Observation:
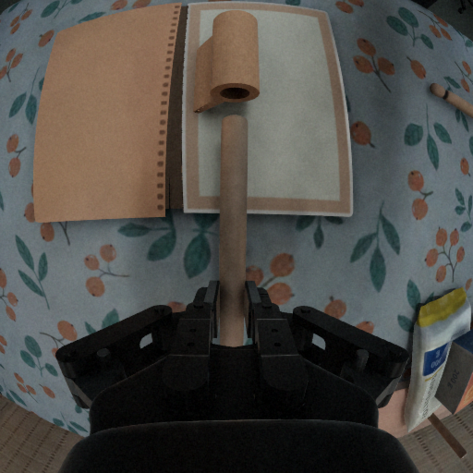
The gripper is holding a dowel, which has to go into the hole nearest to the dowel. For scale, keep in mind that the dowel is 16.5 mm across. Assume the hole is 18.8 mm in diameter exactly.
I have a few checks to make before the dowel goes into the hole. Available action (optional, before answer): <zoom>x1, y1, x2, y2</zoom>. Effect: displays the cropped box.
<zoom>160, 70, 320, 230</zoom>
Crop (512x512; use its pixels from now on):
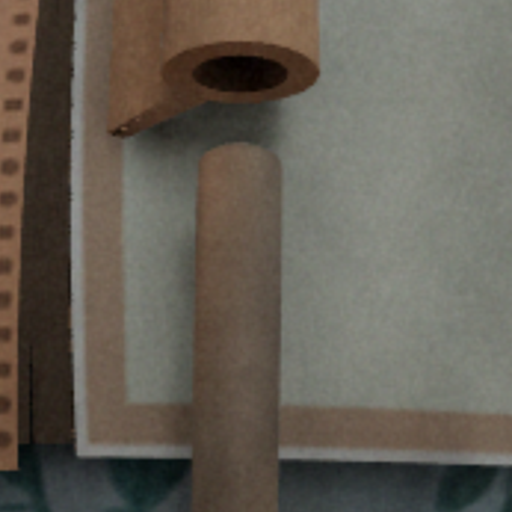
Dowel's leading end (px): (240, 148)
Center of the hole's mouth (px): (240, 74)
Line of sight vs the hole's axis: 65.6°
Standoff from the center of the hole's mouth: 15.4 mm
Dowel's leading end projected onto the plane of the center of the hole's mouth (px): (240, 78)
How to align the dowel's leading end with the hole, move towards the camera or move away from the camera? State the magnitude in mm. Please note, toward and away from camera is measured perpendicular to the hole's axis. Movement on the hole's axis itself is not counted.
Towards, 2.1 mm
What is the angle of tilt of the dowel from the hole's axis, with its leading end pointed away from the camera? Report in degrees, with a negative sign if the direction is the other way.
+1.6
